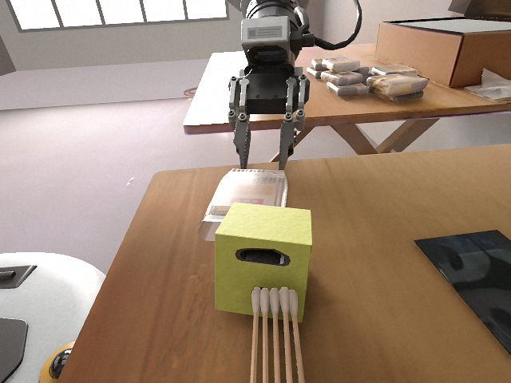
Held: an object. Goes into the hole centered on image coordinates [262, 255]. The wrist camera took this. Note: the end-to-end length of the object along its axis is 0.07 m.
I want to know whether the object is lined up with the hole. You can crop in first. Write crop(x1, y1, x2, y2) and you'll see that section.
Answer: crop(180, 200, 360, 380)
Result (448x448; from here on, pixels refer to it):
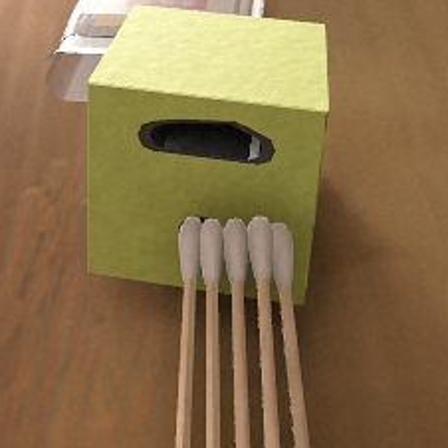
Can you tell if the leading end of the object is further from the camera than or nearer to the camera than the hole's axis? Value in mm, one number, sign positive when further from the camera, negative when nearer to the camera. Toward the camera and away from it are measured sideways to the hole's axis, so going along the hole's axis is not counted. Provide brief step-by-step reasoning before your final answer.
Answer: Leading end at [234, 218], hole at [205, 137]
Gap along the axis ≈ 5.4 mm
Pushed straight in, it lands at [237, 201]
Its miss has a component of 54.7 px further from the camera
Scale that way ≈ 4.52 px/mm
Offset = 54.7 / 4.52 = 12.1 mm
=> 12.1
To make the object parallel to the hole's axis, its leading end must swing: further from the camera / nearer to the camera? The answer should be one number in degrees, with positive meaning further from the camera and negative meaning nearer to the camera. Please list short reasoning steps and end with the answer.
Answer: Leading end at [234, 218]
30 mm back along its center line: [239, 376]
If it were straight, that would be at [215, 348]
The difference has a component of 25.5 px further from the camera
At about 5.16 px/mm, that's 25.5 / 5.16 = 4.9 mm
Its back end leans asin(4.9 / 30) = 9° that way, so its leading end points nearer to the camera
=> 9
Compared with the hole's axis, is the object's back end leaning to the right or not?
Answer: yes
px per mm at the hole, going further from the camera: 4.6
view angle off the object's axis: 48°
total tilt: 13°
